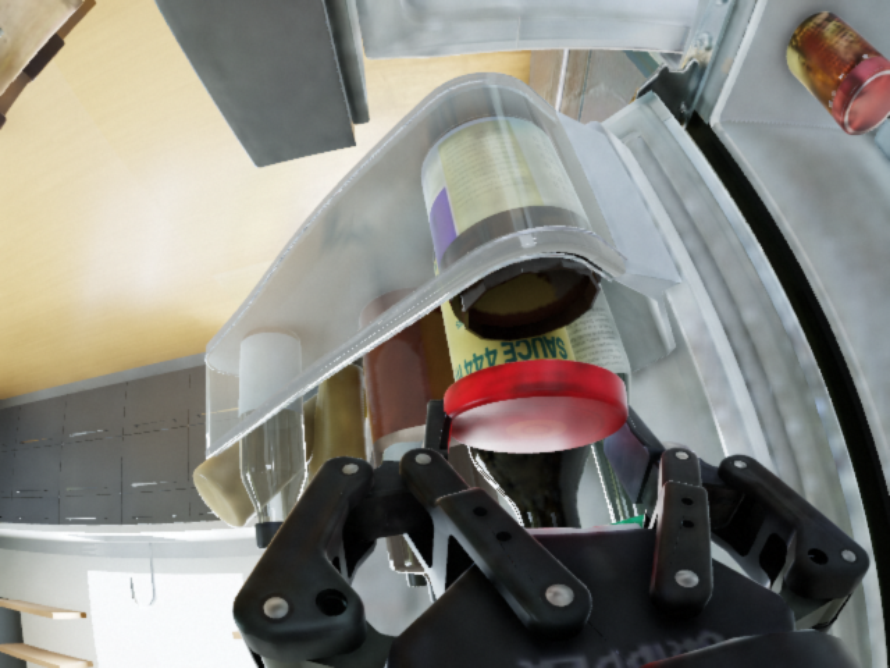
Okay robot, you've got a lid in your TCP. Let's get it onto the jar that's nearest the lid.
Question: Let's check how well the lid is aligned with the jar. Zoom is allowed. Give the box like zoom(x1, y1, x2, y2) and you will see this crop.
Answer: zoom(350, 190, 720, 560)
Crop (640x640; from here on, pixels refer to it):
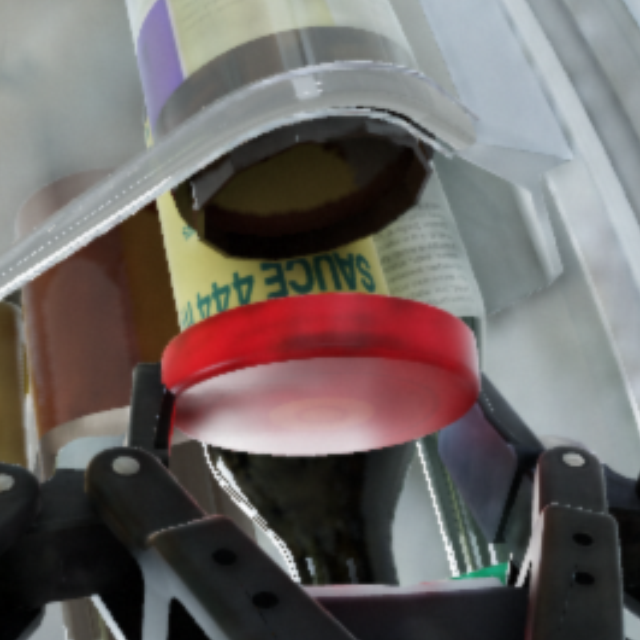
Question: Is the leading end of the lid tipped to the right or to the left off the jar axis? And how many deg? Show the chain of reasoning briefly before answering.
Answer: Leading end at [319, 363]
10 mm back along its center line: [321, 410]
If it were straight, that would be at [331, 410]
The difference has a component of 9.1 px to the left
At about 5.03 px/mm, that's 9.1 / 5.03 = 1.8 mm
Its back end leans asin(1.8 / 10) = 10° that way, so its leading end points to the right
So: right, 10°
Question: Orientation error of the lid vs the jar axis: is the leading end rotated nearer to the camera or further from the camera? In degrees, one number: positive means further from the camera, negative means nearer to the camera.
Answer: 7
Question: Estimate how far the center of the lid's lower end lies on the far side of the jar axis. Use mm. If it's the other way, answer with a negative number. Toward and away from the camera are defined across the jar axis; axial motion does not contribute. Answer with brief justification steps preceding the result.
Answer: Leading end at [319, 363], jar at [316, 206]
Gap along the axis ≈ 38.9 mm
Pushed straight on, it lands at [275, 198]
Its miss has a component of 19.3 px nearer to the camera
Scale that way ≈ 2.01 px/mm
Offset = 19.3 / 2.01 = 9.6 mm
So: -9.6
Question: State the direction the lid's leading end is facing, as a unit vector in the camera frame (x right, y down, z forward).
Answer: [0.03, -0.86, 0.50]
